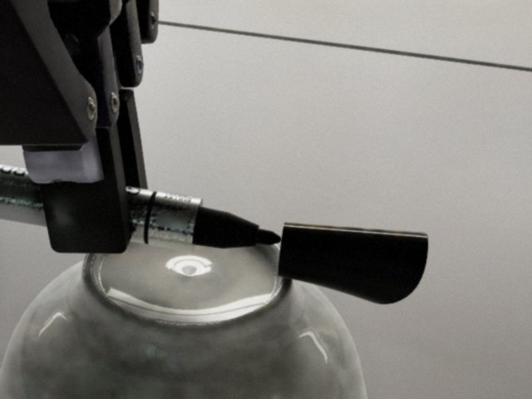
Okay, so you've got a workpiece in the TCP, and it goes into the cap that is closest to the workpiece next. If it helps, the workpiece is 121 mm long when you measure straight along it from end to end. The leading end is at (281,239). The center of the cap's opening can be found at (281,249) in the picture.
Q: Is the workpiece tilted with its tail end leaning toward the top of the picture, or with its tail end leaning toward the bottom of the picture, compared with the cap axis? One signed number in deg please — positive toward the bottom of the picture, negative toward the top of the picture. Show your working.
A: Leading end at (281,239)
50 mm back along its center line: (106,209)
If it were straight, that would be at (105,219)
The difference has a component of 9.4 px toward the top of the picture
At about 3.55 px/mm, that's 9.4 / 3.55 = 2.6 mm
Its tail end leans asin(2.6 / 50) = 3° that way, so its leading end points toward the bottom of the picture
So: -3
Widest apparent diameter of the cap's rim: 48 px
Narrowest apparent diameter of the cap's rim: 2 px
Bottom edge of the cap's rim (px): (278,273)

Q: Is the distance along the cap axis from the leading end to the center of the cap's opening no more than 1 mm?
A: Yes
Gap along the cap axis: 0.3 mm
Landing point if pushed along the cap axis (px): (282,240)
